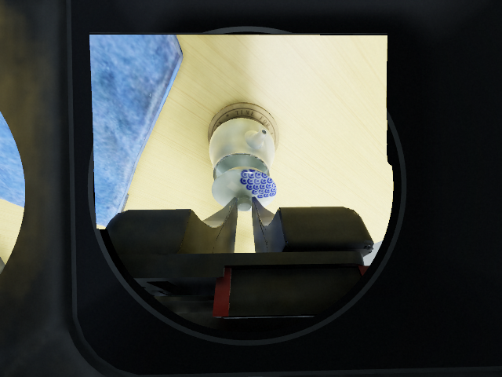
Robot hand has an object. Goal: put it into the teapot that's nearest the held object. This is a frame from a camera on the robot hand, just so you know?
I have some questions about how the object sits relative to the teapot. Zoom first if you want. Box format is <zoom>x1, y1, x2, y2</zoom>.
<zoom>150, 110, 280, 240</zoom>
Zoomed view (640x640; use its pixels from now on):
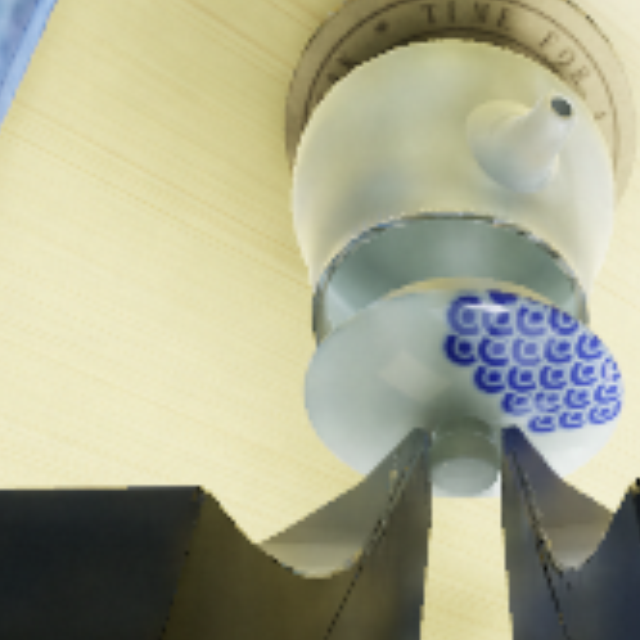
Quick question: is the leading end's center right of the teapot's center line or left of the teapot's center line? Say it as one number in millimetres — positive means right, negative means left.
3
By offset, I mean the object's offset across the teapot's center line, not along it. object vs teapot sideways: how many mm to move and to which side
3 mm, left
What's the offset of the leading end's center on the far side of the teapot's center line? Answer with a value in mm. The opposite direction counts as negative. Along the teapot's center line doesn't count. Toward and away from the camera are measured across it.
-3
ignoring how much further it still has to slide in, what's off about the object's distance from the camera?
it's too close
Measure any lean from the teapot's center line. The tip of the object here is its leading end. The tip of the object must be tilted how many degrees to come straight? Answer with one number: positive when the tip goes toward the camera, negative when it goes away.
-5°
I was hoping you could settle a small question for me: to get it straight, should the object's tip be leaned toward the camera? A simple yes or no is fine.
No
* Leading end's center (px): [465, 367]
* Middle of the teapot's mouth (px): [451, 331]
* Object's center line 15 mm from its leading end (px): [464, 423]
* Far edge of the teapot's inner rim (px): [450, 421]
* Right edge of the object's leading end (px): [587, 369]
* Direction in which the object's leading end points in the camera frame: [-0.01, -0.75, 0.66]
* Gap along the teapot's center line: 15 mm
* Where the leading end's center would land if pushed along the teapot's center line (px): [465, 320]
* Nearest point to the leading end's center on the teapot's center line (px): [449, 378]
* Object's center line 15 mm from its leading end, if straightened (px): [464, 419]
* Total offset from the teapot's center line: 5 mm
